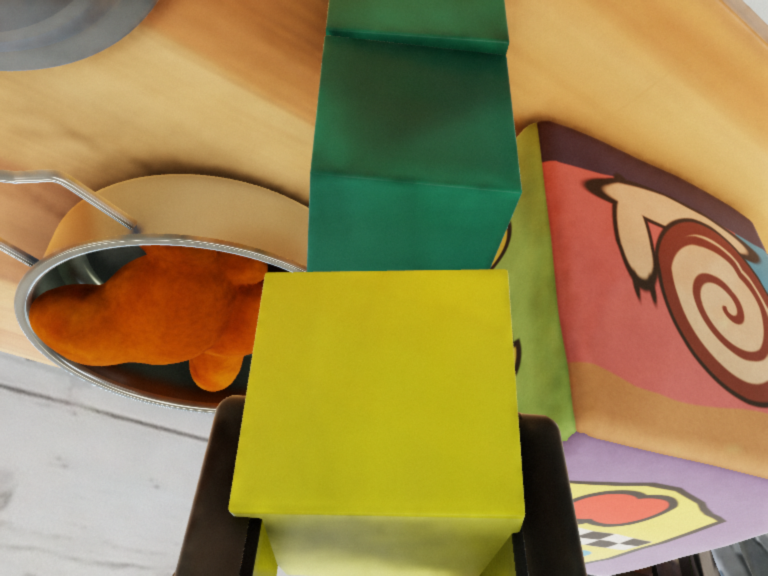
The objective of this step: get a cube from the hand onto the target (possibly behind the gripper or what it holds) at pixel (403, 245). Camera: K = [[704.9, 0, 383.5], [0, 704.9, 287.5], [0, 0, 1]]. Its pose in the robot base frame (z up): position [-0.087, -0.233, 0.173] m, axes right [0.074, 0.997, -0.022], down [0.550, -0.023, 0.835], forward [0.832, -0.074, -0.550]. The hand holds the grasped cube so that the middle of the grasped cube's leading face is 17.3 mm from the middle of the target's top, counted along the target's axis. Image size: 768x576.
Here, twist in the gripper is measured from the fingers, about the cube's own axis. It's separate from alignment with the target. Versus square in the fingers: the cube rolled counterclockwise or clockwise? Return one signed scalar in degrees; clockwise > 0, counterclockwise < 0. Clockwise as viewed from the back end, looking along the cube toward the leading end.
-7.3

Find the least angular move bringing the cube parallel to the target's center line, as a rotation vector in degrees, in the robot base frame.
[-1, 0, 0]

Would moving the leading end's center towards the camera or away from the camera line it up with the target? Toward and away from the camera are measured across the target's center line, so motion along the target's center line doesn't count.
away

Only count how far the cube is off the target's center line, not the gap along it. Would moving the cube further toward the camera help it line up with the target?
No

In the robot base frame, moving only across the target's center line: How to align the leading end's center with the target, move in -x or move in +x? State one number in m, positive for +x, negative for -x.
0.0037

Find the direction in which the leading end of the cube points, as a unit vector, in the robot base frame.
[-0.01, 0.02, -1.00]

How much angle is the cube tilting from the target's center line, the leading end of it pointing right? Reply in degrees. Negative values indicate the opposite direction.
0.9

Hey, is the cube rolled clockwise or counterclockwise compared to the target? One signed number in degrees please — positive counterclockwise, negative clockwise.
10.9

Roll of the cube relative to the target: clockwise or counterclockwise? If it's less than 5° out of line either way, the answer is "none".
counterclockwise
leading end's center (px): x=392, y=332
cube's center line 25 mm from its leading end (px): x=385, y=520
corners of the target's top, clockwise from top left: x=309, y=171, x=525, y=192, x=477, y=303, x=304, y=289
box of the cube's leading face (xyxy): [263, 269, 508, 379]
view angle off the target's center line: 53.2°
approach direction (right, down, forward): [0.02, -0.84, 0.55]
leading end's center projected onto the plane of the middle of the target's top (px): x=394, y=231
